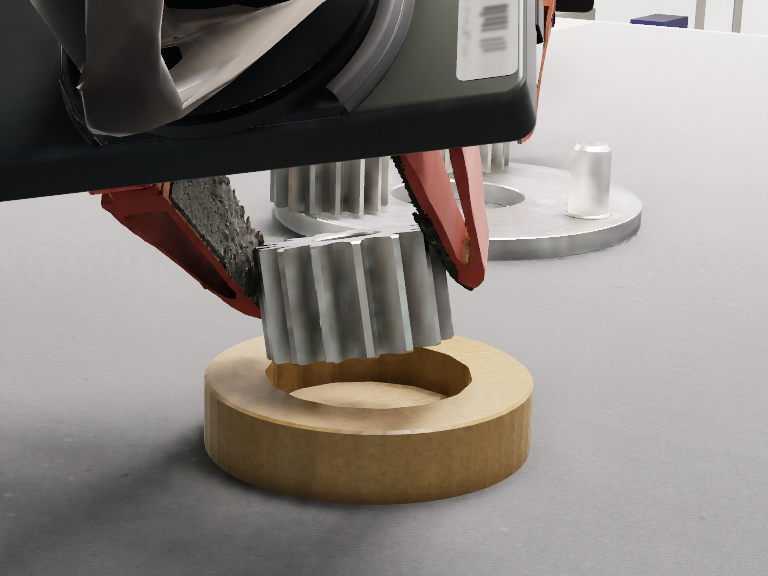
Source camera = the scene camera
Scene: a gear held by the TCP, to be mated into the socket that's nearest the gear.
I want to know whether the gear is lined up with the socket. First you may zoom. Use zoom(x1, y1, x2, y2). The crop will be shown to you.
zoom(90, 116, 550, 576)
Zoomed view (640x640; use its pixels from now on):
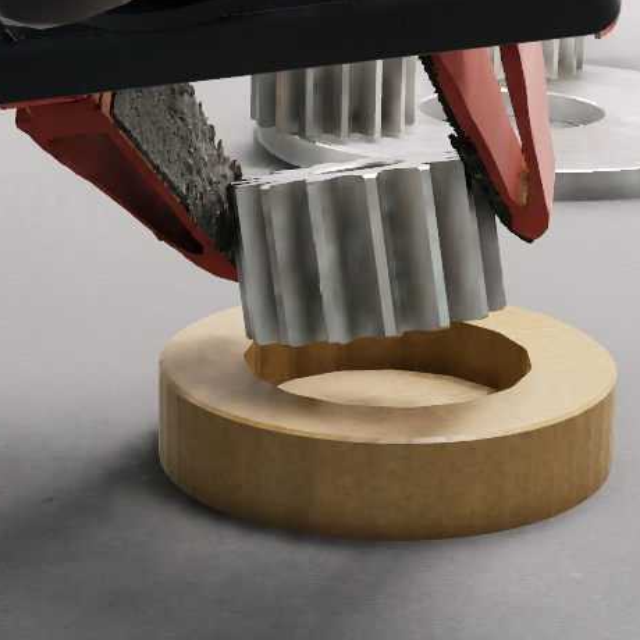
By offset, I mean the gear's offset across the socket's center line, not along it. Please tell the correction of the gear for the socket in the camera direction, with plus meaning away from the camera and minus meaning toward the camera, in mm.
+9 mm
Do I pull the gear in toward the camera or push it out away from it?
Push it out away from the camera, 9 mm.
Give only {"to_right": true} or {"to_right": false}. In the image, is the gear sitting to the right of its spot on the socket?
{"to_right": false}
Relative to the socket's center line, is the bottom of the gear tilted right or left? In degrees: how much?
right, 9°
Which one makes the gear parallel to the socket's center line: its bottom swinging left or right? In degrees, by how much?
left, 9°
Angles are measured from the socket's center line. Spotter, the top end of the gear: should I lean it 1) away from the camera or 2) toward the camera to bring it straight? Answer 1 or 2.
2
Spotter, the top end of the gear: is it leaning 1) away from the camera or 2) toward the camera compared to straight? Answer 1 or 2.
1
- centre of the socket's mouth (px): x=388, y=357
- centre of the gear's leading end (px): x=377, y=321
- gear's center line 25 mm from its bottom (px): x=356, y=168
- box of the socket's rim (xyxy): [244, 313, 531, 407]
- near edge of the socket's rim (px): x=387, y=407
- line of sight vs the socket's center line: 71°
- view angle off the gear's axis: 82°
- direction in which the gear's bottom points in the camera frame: [0.13, 0.99, 0.10]
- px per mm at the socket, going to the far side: 2.0
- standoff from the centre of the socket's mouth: 9 mm
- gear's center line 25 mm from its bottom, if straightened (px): x=380, y=171
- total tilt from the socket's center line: 13°
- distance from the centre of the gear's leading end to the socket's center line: 9 mm
